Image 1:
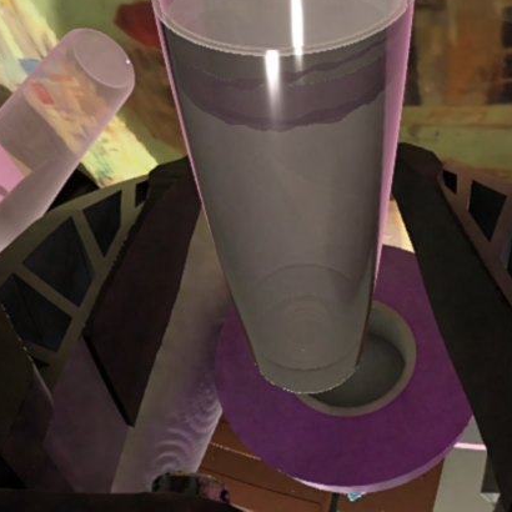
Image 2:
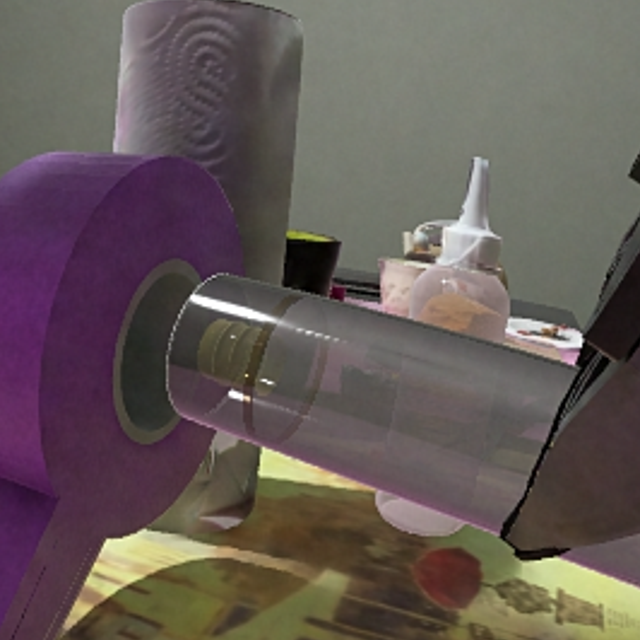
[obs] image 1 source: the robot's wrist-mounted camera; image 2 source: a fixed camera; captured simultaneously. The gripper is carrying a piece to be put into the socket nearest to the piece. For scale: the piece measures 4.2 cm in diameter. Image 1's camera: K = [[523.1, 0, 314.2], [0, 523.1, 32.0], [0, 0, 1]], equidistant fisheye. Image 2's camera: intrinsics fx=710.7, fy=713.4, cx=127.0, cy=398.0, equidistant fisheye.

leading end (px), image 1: (306, 341)
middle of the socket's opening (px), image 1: (348, 354)
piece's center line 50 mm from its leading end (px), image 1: (302, 281)
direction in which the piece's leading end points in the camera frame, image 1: [0.01, 0.82, 0.58]
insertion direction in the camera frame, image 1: [0.15, 0.81, 0.57]
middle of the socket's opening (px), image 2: (165, 352)
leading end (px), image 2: (212, 347)
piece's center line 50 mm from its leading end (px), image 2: (376, 398)
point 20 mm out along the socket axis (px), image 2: (233, 367)
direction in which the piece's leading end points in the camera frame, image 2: [-0.75, -0.28, 0.59]
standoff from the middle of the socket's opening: 6 mm
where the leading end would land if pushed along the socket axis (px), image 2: (192, 343)
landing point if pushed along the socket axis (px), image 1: (309, 346)
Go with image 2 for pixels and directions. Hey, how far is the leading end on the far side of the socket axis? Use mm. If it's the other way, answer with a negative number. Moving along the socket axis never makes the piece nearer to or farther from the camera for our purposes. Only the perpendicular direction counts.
15
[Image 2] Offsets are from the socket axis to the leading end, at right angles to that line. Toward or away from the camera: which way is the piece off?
Away from the camera
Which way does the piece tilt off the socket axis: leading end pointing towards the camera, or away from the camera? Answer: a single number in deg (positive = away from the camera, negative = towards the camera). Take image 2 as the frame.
7
